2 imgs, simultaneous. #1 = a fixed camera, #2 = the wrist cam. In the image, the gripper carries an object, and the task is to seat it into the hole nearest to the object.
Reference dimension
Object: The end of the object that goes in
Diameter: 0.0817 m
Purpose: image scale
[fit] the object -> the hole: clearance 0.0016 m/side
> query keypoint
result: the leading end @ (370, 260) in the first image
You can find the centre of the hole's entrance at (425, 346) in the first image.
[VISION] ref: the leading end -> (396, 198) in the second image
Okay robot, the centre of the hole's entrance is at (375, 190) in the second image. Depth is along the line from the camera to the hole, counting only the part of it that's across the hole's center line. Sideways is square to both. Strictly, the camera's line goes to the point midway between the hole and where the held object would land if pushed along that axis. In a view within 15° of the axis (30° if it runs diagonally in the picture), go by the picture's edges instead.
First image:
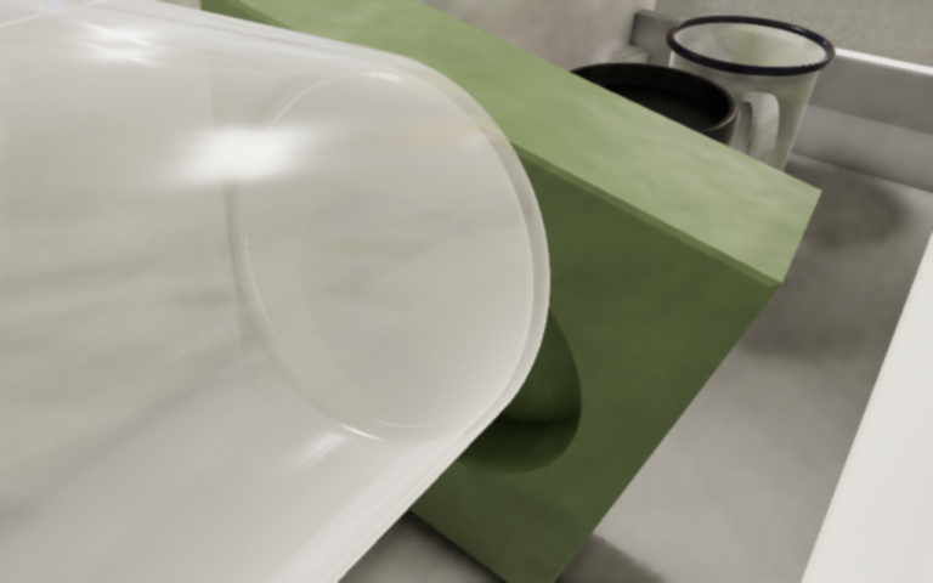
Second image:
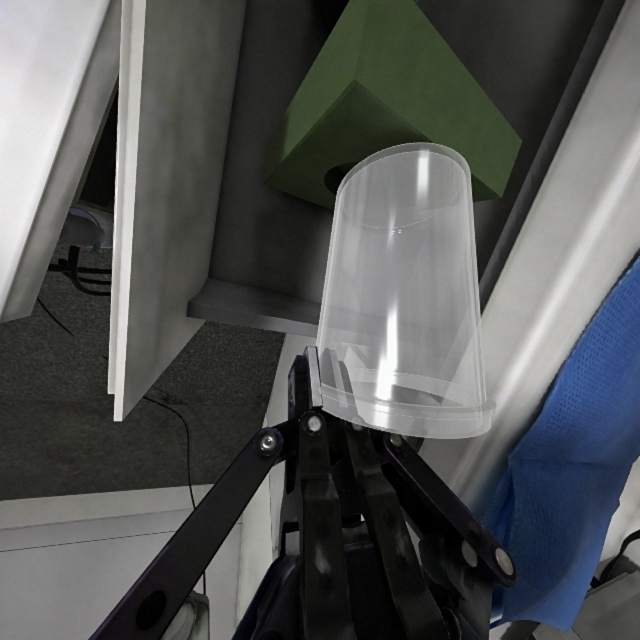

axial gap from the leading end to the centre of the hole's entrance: 0.015 m
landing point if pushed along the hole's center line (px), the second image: (402, 172)
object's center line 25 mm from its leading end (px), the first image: (277, 289)
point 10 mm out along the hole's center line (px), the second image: (371, 203)

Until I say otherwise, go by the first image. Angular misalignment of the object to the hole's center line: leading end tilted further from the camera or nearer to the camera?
further
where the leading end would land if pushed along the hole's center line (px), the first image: (415, 225)
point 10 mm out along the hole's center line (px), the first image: (401, 370)
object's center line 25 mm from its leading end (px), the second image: (394, 234)
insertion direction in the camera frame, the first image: [0.54, -0.53, 0.65]

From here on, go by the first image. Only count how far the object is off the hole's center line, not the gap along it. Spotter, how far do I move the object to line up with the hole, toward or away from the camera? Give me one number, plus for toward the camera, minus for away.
-28 mm
